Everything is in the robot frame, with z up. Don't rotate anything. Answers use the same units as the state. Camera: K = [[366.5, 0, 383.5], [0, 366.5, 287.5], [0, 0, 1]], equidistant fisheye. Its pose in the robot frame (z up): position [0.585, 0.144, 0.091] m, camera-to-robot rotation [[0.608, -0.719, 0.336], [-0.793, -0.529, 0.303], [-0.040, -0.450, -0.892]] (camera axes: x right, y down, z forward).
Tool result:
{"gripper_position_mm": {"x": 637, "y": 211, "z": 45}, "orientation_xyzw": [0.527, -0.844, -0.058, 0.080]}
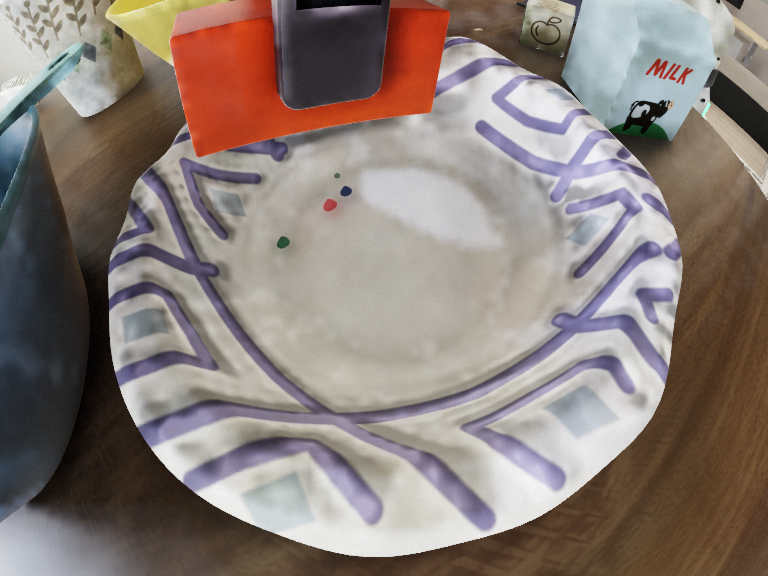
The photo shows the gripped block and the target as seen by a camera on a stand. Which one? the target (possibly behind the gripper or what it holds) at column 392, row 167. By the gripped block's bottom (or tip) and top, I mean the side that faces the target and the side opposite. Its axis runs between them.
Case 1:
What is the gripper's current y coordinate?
211
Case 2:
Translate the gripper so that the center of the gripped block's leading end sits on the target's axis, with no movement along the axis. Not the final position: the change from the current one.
{"x": 0, "y": -28, "z": 0}
